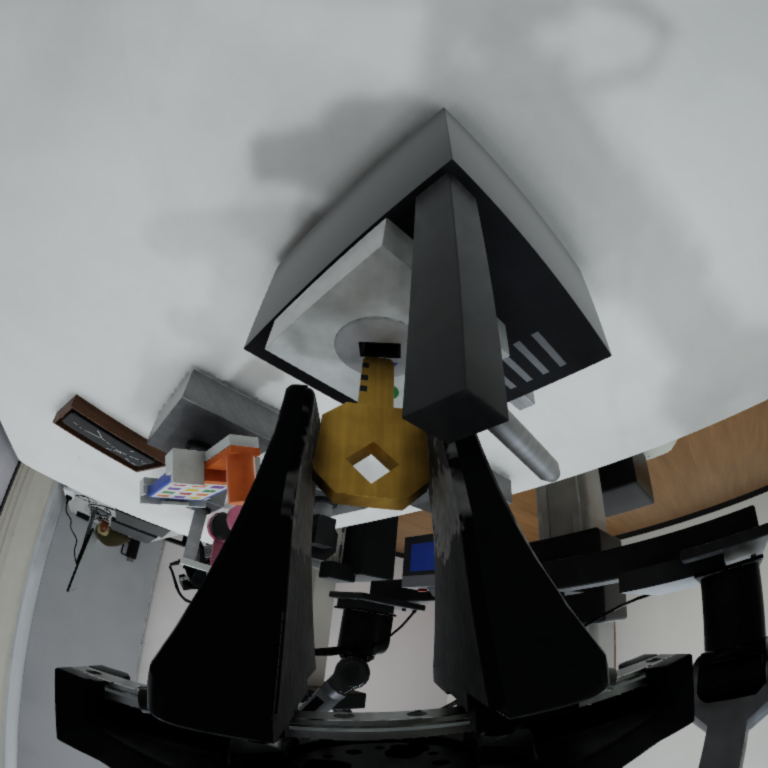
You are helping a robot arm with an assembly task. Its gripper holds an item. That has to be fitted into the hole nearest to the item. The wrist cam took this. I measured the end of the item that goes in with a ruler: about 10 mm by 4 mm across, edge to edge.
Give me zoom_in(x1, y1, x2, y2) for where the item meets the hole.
zoom_in(310, 320, 450, 460)
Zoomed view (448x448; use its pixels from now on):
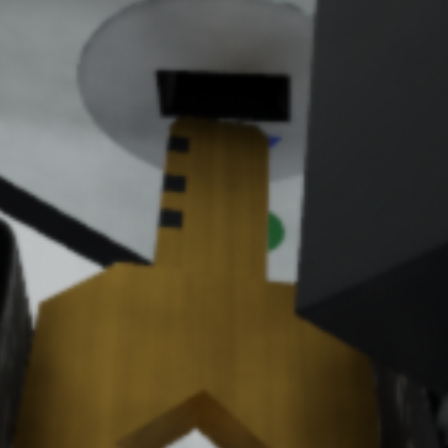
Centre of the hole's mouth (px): (224, 96)
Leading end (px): (218, 127)
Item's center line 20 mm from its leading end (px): (209, 260)
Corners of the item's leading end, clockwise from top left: (175, 109), (264, 120), (260, 144), (172, 133)
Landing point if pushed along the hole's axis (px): (220, 113)
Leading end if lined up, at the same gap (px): (222, 109)
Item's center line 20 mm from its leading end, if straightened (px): (197, 295)
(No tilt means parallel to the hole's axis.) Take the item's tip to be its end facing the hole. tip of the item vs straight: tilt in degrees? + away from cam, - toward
+15°
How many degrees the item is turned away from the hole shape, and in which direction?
9° clockwise
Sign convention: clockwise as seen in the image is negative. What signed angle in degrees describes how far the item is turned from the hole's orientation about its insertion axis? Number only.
-9
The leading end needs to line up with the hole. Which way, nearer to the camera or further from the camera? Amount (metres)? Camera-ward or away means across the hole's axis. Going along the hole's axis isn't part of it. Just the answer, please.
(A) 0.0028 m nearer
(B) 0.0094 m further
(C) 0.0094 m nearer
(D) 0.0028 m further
A
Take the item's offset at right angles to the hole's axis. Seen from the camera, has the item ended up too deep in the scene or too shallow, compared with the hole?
Too deep
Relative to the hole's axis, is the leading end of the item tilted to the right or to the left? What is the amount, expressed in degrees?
2° left
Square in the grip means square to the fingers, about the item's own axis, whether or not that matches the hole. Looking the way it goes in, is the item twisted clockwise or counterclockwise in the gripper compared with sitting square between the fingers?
It's twisted clockwise in the gripper.
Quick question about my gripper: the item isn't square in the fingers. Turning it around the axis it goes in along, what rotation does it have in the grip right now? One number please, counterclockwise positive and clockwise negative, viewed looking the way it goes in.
-6°
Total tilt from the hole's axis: 15°
